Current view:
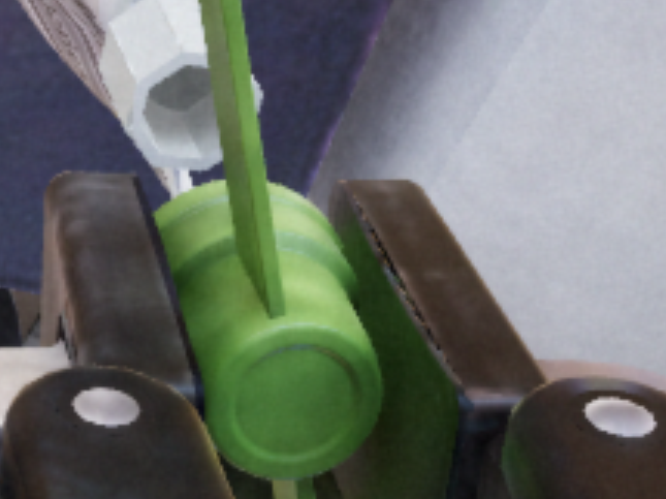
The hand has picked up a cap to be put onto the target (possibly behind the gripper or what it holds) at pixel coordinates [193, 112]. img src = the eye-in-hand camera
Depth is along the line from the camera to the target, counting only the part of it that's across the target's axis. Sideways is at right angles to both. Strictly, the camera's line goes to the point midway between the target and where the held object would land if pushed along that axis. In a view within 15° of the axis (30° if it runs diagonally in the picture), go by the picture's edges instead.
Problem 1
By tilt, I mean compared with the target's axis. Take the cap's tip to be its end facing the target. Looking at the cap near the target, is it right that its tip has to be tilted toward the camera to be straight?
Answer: Yes
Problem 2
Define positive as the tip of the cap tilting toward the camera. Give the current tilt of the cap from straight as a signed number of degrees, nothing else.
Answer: -7
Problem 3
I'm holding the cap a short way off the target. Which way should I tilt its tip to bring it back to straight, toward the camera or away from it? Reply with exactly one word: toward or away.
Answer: toward
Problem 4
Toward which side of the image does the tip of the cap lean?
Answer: Left
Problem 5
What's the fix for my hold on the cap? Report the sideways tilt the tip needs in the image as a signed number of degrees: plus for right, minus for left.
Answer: 3°
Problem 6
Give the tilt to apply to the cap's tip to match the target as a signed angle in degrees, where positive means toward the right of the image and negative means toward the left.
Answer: +3°
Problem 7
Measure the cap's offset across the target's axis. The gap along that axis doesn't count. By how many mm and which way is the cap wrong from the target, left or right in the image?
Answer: 3.2 mm left
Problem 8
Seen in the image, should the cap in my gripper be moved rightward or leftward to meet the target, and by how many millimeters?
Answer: Rightward, 3.2 mm
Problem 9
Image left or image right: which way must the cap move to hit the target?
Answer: Image right
